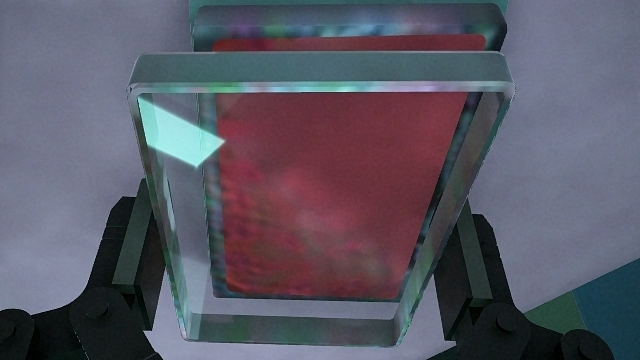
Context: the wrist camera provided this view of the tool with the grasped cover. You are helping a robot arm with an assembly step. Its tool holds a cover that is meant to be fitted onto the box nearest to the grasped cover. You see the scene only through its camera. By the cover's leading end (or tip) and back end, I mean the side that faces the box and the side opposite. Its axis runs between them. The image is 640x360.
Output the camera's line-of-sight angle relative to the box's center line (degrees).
48.3 deg
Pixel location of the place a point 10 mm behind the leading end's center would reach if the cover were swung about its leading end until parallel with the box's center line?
x=302, y=248
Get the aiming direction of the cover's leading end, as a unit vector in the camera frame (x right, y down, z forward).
[-0.01, -0.77, 0.64]
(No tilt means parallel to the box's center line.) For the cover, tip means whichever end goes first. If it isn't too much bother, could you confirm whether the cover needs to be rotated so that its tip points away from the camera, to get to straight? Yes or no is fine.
Yes
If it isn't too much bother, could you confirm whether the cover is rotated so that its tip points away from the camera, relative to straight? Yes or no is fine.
No
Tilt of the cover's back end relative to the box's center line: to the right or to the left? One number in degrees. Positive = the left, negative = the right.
+1.0
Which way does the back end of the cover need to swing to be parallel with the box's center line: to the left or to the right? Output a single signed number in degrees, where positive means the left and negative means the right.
-1.0
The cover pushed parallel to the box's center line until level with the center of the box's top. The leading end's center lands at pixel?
x=302, y=193
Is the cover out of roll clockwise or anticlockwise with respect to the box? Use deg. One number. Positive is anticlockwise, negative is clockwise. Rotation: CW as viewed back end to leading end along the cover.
+0.2
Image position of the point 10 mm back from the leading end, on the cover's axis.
x=302, y=249
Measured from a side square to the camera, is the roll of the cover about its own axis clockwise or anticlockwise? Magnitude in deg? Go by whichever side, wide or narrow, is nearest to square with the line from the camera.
Clockwise, 2.7 deg
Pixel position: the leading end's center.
x=302, y=221
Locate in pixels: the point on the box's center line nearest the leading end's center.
x=327, y=223
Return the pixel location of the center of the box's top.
x=325, y=196
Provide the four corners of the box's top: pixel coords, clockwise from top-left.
x=182, y=9, x=510, y=29, x=407, y=304, x=212, y=299
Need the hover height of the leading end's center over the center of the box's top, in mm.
10.7 mm
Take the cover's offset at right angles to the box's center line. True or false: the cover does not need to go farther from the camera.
False
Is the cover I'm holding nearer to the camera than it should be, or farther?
It's nearer than it should be.
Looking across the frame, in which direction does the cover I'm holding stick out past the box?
To the left.
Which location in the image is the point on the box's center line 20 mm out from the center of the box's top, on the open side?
x=328, y=248
